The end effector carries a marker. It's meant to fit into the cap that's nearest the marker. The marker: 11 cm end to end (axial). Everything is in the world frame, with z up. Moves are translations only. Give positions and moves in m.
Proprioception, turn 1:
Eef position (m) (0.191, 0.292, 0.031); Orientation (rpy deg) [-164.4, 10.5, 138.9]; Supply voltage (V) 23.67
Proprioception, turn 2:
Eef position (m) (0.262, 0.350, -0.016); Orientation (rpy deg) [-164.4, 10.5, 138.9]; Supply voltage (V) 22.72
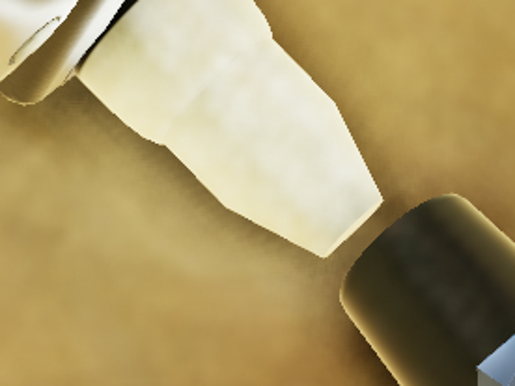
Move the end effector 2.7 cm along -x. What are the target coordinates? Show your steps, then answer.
Now at (0.262, 0.350, -0.016)
Move by (-0.027, 0.000, 0.000)
x: 0.262 - 0.027 = 0.235
y: 0.350 + 0.000 = 0.350
z: -0.016 + 0.000 = -0.016
Answer: (0.235, 0.350, -0.016)
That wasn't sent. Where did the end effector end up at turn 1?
(0.191, 0.292, 0.031)
